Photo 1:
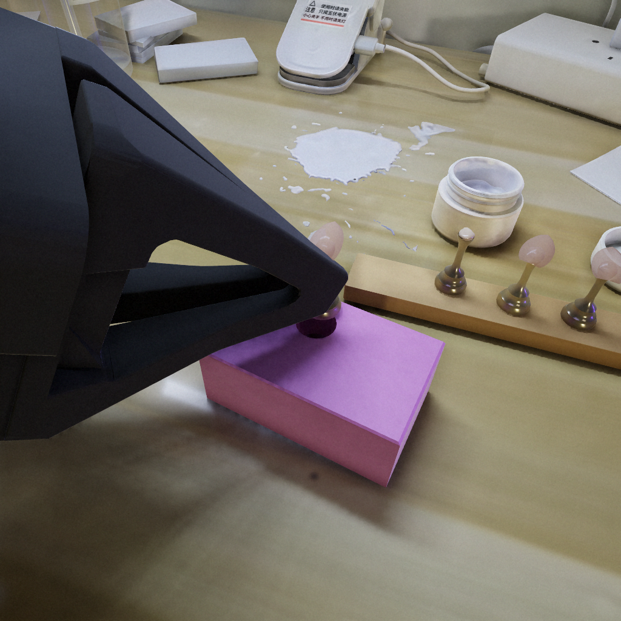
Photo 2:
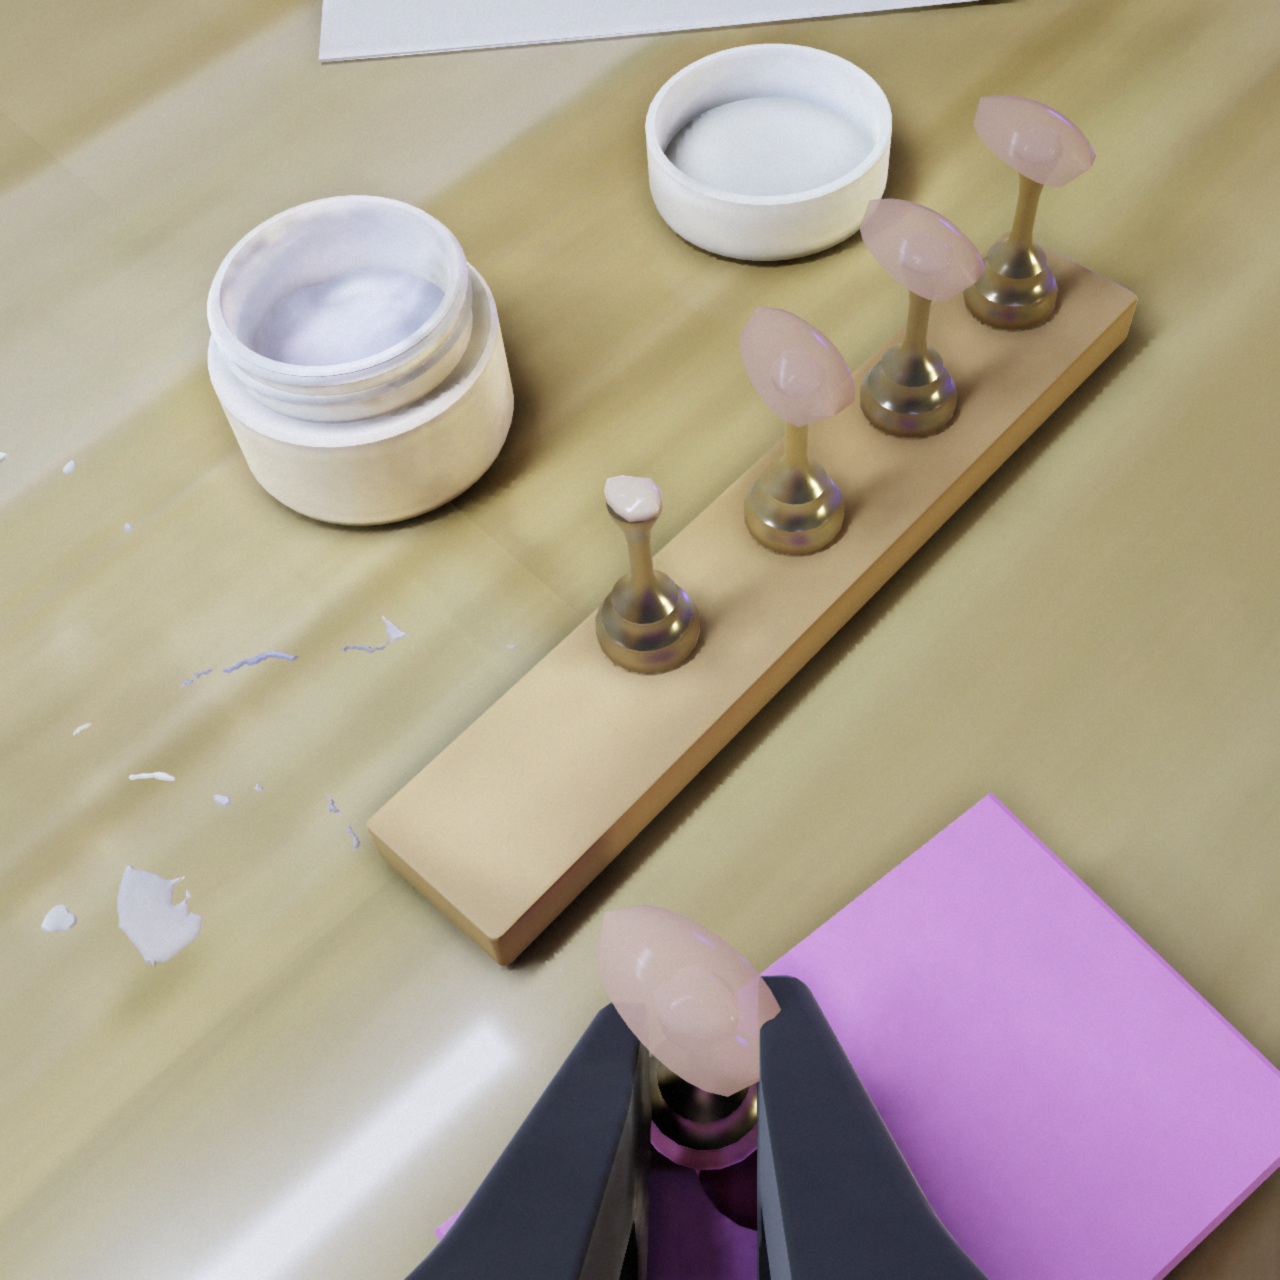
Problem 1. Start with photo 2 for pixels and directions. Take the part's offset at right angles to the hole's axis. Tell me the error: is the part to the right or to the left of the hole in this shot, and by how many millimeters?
To the left, 4.9 millimeters

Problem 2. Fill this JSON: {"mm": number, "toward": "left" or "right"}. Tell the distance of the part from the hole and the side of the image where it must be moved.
{"mm": 4.9, "toward": "right"}

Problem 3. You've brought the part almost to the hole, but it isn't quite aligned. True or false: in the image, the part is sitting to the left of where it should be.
True

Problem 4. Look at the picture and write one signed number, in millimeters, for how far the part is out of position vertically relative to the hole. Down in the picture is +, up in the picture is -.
-4.2 mm

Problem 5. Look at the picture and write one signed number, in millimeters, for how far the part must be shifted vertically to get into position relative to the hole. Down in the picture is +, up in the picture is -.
+4.2 mm

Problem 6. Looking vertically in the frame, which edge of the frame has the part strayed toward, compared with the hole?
The top edge
